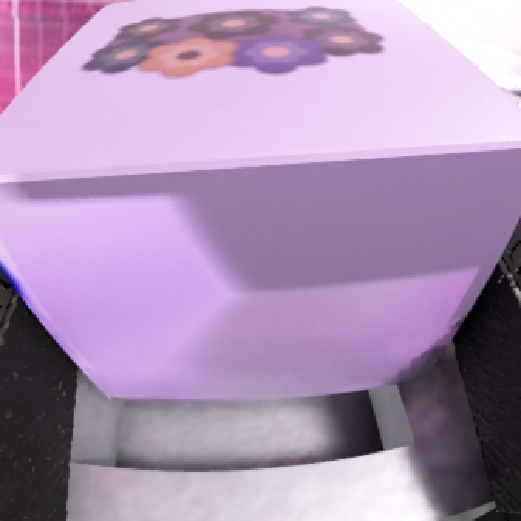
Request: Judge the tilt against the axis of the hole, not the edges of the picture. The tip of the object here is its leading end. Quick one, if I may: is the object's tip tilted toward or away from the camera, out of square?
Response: Away
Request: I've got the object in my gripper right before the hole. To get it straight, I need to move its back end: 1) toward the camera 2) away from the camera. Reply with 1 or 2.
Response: 2
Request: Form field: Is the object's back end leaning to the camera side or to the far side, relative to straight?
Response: The back end leans 9° to the camera side.
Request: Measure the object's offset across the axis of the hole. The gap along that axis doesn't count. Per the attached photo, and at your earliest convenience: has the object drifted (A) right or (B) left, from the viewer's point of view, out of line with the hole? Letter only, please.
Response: A
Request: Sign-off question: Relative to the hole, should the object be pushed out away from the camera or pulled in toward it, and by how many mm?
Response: In toward the camera, 9.9 mm
